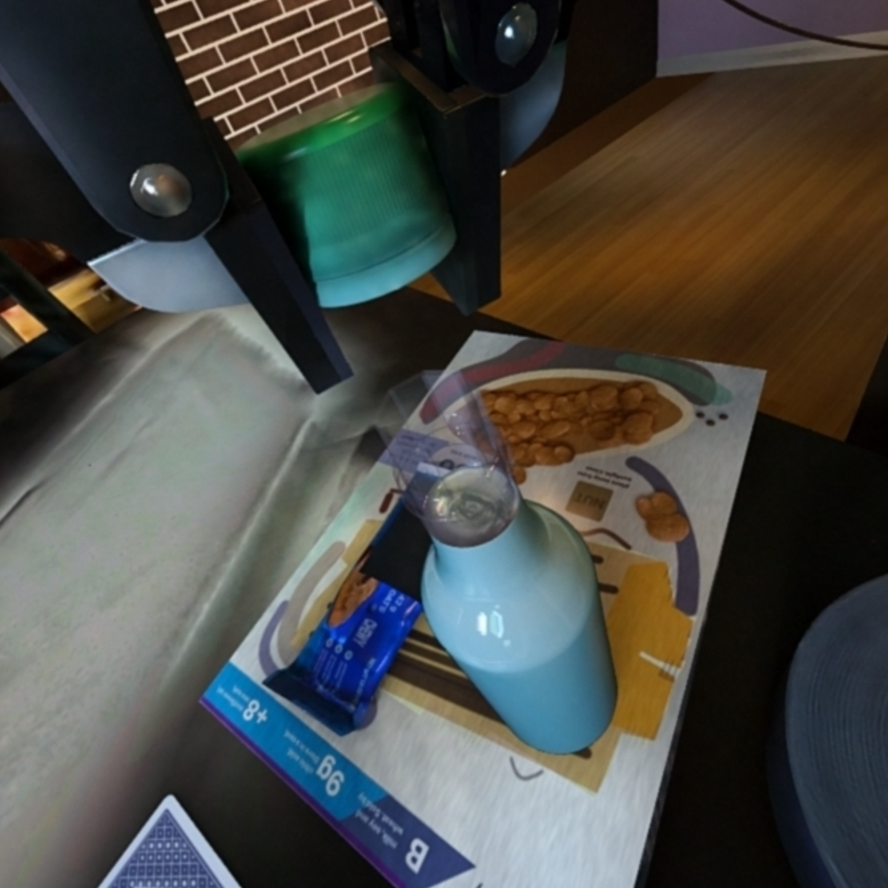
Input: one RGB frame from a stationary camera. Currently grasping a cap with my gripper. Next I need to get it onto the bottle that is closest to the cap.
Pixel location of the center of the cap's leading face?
[377, 262]
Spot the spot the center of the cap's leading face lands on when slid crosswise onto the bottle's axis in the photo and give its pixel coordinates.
[367, 280]
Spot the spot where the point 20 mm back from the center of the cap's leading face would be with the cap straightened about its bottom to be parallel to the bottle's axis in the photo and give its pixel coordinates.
[317, 121]
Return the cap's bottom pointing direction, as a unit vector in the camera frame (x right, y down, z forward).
[0.31, 0.72, 0.62]
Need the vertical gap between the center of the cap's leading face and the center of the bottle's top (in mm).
26.2 mm
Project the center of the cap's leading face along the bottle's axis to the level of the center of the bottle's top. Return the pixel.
[430, 385]
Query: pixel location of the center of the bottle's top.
[424, 405]
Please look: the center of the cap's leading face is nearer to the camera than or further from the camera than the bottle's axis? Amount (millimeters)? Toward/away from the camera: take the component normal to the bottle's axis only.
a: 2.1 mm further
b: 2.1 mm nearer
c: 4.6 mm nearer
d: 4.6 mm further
d
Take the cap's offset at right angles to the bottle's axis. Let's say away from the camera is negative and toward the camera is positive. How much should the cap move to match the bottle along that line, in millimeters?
+4.6 mm
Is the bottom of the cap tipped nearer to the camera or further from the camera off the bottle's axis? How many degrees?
Nearer, 3 degrees
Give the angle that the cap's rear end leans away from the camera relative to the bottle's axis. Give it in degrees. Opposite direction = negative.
3
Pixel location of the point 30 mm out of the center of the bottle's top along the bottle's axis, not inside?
[356, 256]
